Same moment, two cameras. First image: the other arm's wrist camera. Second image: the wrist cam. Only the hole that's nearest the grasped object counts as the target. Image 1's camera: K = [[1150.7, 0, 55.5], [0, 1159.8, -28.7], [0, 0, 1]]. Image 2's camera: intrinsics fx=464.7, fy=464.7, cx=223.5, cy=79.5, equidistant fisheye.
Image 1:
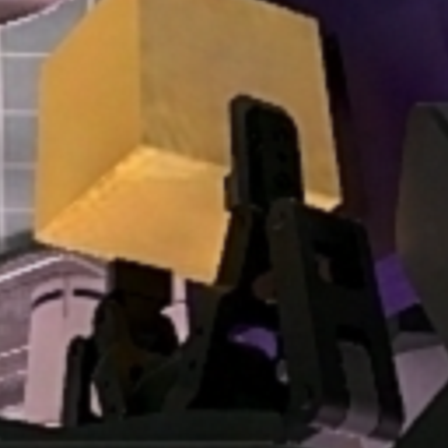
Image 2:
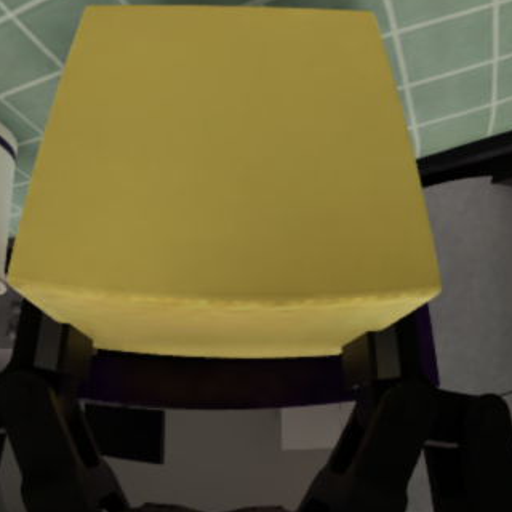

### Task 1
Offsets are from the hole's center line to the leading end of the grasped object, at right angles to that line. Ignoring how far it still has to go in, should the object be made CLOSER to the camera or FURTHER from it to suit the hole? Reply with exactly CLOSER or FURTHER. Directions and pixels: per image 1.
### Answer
FURTHER
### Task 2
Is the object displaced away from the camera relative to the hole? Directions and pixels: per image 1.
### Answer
No
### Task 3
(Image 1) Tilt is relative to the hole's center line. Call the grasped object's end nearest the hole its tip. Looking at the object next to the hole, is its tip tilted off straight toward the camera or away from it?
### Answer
Its tip is tilted off toward the camera.
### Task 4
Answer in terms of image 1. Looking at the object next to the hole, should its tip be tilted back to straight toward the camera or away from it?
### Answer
Its tip should be tilted back away from the camera.
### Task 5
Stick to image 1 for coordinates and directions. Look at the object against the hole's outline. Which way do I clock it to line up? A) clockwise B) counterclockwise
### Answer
B
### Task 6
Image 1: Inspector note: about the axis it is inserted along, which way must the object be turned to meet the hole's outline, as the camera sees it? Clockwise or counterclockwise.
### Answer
counterclockwise
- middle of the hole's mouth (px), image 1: (279, 163)
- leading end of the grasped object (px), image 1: (263, 153)
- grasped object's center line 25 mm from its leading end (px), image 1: (202, 134)
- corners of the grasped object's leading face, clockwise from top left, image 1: (200, 115), (318, 18), (344, 202), (210, 285)
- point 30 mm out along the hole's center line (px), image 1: (210, 140)
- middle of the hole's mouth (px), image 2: (207, 259)
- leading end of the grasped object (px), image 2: (219, 251)
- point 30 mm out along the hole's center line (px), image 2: (214, 225)
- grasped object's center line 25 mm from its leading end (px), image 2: (221, 219)
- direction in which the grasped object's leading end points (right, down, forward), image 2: [-0.03, 0.66, 0.75]
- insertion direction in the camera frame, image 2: [-0.10, 0.65, 0.76]
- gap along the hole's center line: 0.96 cm
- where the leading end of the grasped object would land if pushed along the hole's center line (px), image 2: (216, 260)
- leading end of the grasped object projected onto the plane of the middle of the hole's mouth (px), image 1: (285, 161)
